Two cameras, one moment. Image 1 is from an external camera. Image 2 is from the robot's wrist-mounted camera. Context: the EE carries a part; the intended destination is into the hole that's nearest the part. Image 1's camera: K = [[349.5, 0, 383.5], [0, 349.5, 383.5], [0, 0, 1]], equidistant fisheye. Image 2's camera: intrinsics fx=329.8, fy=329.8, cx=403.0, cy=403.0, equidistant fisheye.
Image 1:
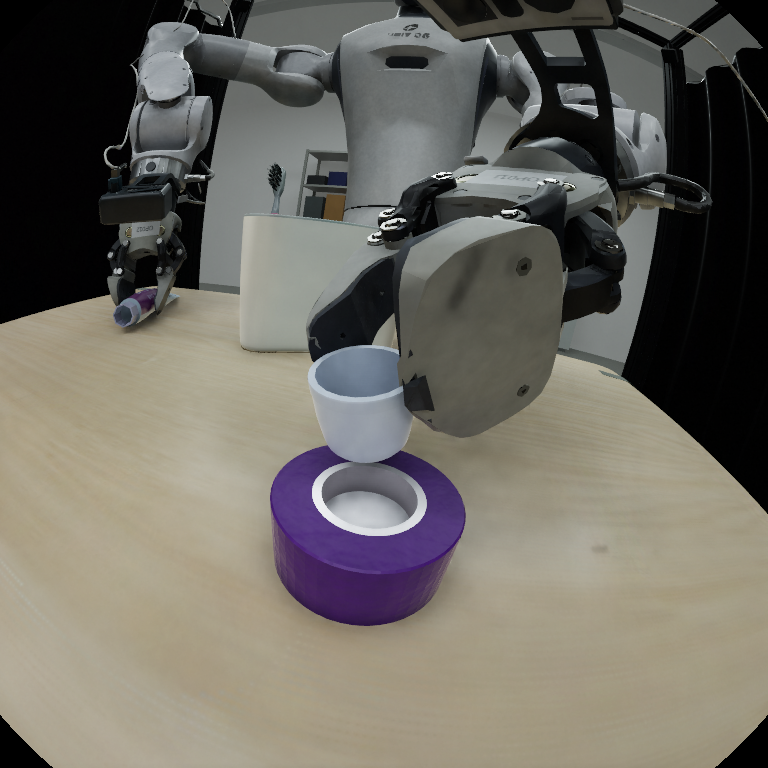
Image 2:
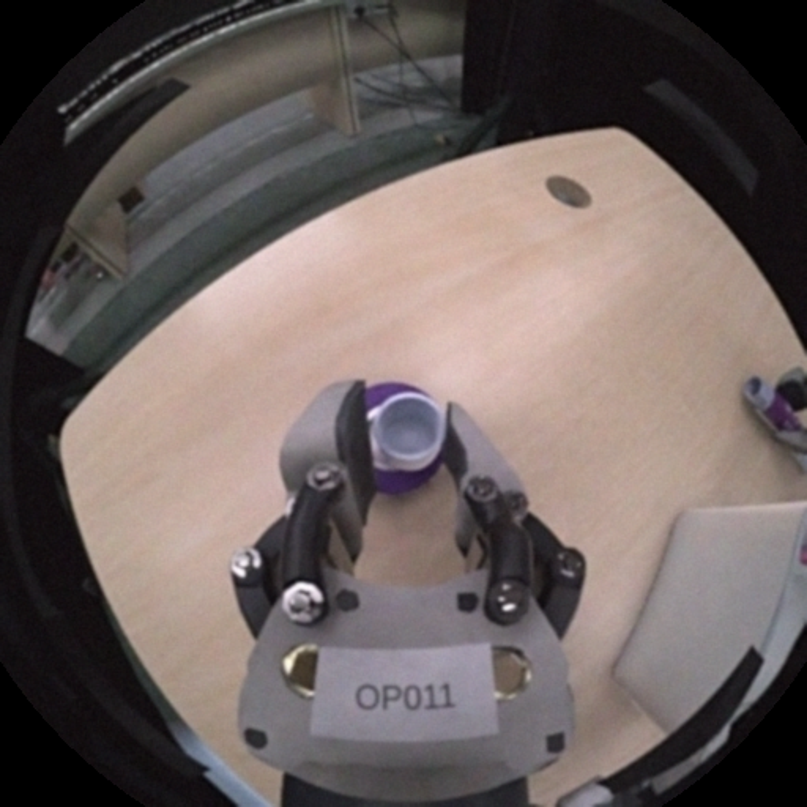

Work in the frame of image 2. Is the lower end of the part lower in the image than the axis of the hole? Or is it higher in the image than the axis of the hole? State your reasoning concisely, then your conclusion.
Bottom at [410, 445], hole at [391, 436]
Gap along the axis ≈ 13.6 mm
Pushed straight in, it lands at [410, 448]
Its miss has a component of 11.2 px down in the image
Scale that way ≈ 1.98 px/mm
Offset = 11.2 / 1.98 = 5.7 mm
=> Lower
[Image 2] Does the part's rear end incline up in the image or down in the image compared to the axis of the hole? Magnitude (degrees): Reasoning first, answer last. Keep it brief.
Bottom at [410, 445]
20 mm back along its center line: [409, 427]
If it were straight, that would be at [410, 439]
The difference has a component of 12.5 px up in the image
At about 2.46 px/mm, that's 12.5 / 2.46 = 5.1 mm
Its rear end leans asin(5.1 / 20) = 15° that way, so its bottom points down in the image
=> 15° up
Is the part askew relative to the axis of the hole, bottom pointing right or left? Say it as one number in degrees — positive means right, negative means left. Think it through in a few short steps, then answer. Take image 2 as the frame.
Bottom at [410, 445]
20 mm back along its center line: [409, 427]
If it were straight, that would be at [410, 439]
The difference has a component of 0.4 px left
At about 2.49 px/mm, that's 0.4 / 2.49 = 0.2 mm
Its rear end leans asin(0.2 / 20) = 1° that way, so its bottom points right
=> 1
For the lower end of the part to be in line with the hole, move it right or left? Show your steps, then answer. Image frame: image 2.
Bottom at [410, 445], hole at [391, 436]
Gap along the axis ≈ 13.6 mm
Pushed straight in, it lands at [410, 448]
Its miss has a component of 19.1 px right
Scale that way ≈ 1.99 px/mm
Offset = 19.1 / 1.99 = 9.6 mm
=> Left
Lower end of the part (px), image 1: [367, 435]
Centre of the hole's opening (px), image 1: [370, 494]
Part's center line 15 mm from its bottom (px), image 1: [364, 394]
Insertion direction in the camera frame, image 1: [-0.15, 0.92, 0.37]
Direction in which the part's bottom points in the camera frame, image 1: [0.02, 0.84, 0.54]
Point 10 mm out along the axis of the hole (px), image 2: [390, 434]
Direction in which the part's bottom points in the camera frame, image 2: [0.03, 0.47, 0.88]
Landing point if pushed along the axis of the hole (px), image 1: [361, 471]
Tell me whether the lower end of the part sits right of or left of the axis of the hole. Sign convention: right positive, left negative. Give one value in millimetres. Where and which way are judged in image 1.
-3.5
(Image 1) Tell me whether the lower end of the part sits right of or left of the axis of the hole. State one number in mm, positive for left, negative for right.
3.5
